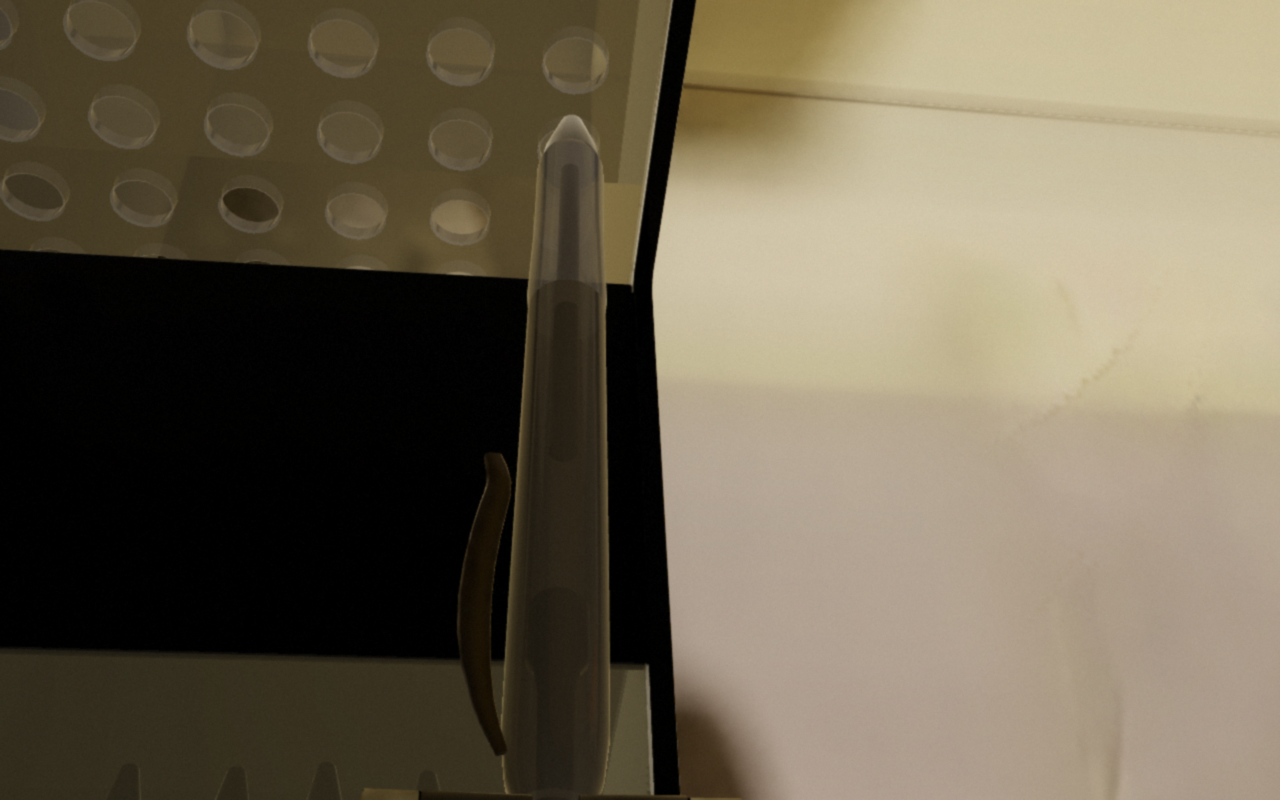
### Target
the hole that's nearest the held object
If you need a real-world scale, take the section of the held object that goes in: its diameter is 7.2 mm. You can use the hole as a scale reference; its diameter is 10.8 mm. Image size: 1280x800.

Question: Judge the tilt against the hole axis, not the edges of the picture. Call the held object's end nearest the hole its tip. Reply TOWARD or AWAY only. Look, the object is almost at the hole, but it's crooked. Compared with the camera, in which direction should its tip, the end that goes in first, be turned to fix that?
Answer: TOWARD
